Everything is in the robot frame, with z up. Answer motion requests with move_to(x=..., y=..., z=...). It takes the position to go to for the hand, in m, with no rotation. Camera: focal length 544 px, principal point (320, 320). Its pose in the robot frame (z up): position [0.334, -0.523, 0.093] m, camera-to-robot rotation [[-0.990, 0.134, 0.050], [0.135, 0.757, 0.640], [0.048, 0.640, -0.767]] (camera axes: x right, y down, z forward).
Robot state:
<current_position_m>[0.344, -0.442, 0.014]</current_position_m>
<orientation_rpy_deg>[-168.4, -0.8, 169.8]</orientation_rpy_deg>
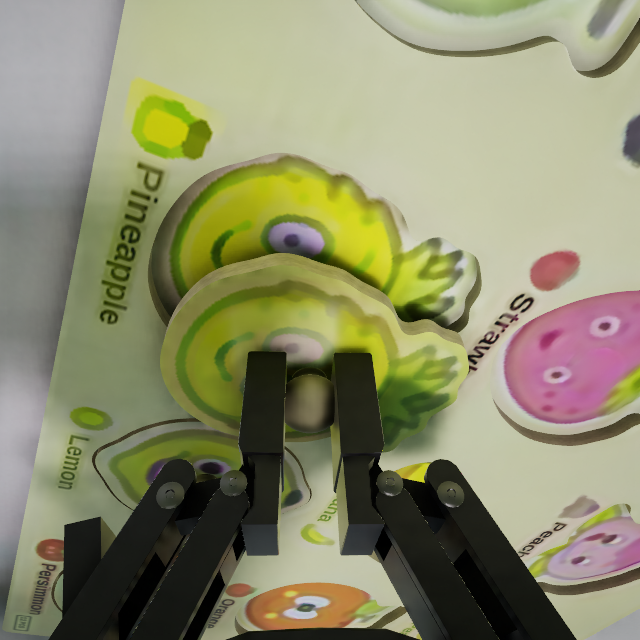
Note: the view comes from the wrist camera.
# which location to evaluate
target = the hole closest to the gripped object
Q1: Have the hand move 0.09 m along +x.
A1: move_to(x=0.434, y=-0.442, z=0.014)

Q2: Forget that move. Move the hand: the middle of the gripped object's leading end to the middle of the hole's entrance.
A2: move_to(x=0.341, y=-0.459, z=0.012)
